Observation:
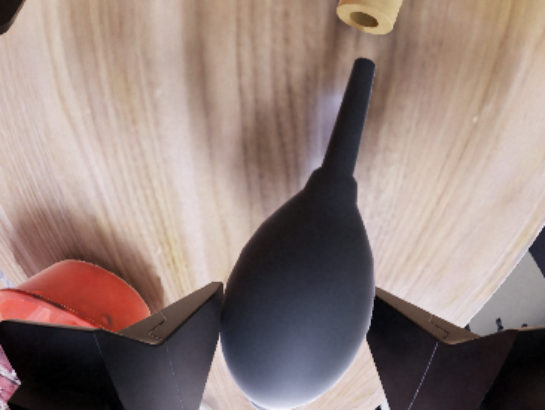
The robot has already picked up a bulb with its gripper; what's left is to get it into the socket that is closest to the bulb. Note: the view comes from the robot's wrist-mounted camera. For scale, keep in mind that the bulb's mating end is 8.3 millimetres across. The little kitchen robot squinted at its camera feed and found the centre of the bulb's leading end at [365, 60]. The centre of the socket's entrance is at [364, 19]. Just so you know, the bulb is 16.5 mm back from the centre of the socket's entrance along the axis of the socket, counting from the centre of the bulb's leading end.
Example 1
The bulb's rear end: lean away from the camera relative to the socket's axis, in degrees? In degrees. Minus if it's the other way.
2
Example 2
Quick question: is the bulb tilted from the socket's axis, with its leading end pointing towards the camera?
yes
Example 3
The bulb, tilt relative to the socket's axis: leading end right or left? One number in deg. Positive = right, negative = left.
-6
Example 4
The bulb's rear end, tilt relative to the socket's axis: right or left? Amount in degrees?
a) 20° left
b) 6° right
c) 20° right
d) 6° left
b
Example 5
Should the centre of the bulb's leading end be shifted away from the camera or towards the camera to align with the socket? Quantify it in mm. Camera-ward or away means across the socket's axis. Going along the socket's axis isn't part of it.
4.2 mm away
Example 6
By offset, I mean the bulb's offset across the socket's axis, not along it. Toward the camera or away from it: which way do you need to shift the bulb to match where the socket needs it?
Away
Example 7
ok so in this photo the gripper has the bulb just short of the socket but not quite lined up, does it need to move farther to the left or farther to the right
farther to the left
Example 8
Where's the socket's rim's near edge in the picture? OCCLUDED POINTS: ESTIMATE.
[366, 13]
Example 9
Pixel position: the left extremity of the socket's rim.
[349, 14]
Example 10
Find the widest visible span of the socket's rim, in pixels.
31
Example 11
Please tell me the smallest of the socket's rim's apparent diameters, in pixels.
13
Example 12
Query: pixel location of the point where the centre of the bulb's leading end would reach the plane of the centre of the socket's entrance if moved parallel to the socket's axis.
[381, 20]
